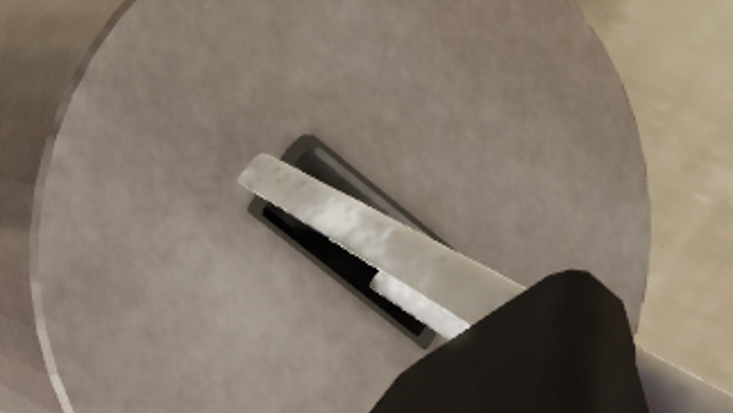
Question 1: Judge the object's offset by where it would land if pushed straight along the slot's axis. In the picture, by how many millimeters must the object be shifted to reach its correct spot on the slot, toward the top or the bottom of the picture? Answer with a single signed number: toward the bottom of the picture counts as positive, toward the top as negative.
+1.1 mm
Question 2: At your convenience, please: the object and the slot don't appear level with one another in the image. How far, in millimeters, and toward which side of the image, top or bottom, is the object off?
Toward the top, 1.1 mm
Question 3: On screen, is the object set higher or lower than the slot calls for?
higher
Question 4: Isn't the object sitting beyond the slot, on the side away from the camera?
No
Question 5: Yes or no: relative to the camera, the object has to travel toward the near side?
No
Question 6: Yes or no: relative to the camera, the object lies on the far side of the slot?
No
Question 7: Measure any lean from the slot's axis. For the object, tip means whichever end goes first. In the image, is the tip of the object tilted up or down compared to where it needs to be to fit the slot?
up
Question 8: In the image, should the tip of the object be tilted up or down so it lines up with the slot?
down
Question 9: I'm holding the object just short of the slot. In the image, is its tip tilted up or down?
Up
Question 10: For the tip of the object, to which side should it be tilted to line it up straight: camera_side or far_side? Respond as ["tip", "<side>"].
["tip", "camera_side"]
